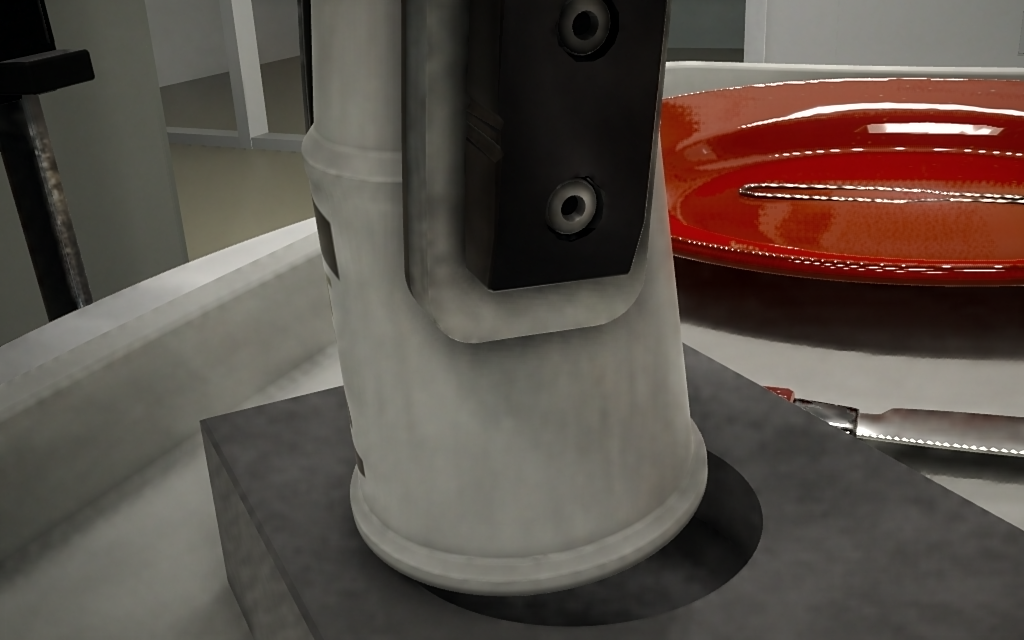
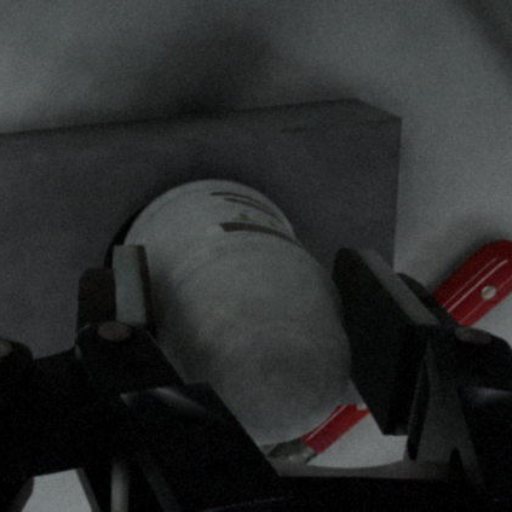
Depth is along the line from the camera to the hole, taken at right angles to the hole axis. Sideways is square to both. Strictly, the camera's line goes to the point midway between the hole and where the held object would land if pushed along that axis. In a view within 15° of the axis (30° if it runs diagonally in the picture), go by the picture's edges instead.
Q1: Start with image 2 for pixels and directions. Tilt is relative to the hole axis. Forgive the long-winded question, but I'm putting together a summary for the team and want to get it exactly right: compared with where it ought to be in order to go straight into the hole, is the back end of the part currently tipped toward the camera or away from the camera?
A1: Toward

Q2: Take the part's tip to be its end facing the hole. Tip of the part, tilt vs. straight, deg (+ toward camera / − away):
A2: -6.8°

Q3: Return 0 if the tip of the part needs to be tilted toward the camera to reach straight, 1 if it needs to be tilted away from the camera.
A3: 0

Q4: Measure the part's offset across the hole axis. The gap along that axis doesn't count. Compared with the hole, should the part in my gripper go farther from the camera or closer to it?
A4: It should go farther from the camera.

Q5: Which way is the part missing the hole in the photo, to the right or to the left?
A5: It's missing it to the right.
